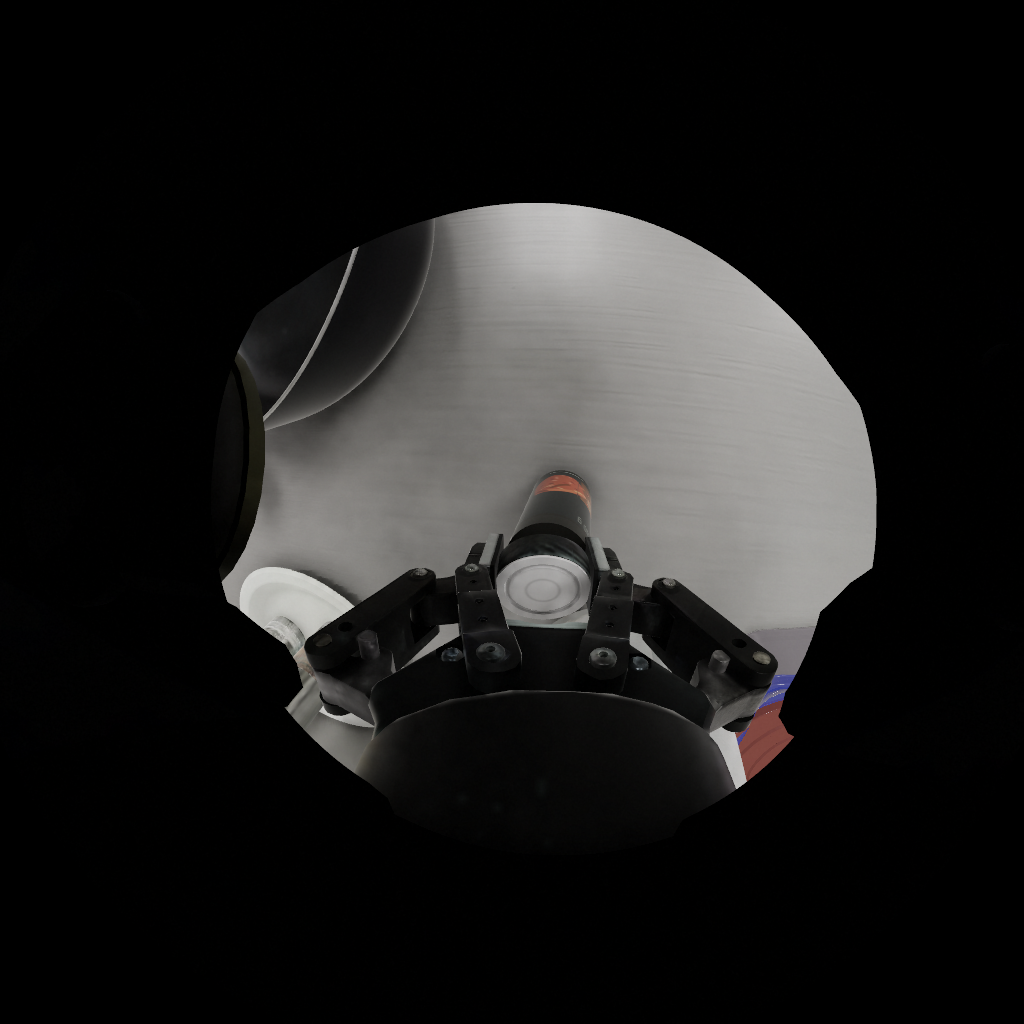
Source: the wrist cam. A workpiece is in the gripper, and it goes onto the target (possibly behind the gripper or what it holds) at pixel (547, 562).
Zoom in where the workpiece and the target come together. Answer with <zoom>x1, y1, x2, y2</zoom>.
<zoom>440, 430, 630, 620</zoom>
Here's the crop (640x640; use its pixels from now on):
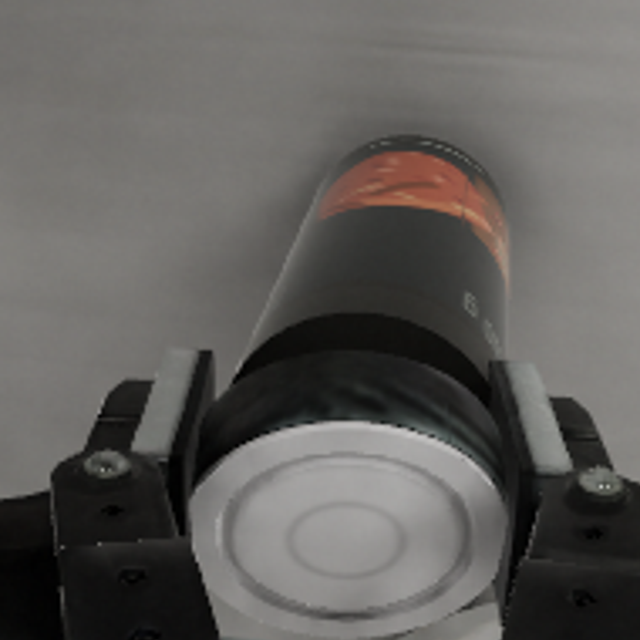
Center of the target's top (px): x=361, y=444
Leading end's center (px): x=347, y=466
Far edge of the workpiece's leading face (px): x=319, y=562
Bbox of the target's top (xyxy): [219, 311, 505, 563]
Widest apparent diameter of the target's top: 290 px
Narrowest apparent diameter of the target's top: 250 px
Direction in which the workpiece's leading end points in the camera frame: [0.07, -0.62, 0.78]
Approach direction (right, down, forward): [0.19, -0.37, 0.91]
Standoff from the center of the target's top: 12.2 mm
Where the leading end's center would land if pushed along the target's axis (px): x=358, y=421
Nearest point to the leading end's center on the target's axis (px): x=351, y=490
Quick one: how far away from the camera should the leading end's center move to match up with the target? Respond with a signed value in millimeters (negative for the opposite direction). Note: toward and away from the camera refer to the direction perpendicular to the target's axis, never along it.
+3.4
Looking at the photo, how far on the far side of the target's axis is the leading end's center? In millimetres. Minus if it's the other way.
-3.4
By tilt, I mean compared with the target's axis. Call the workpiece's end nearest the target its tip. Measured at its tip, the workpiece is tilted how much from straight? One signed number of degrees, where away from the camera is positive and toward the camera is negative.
-15°
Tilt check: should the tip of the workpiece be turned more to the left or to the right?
right
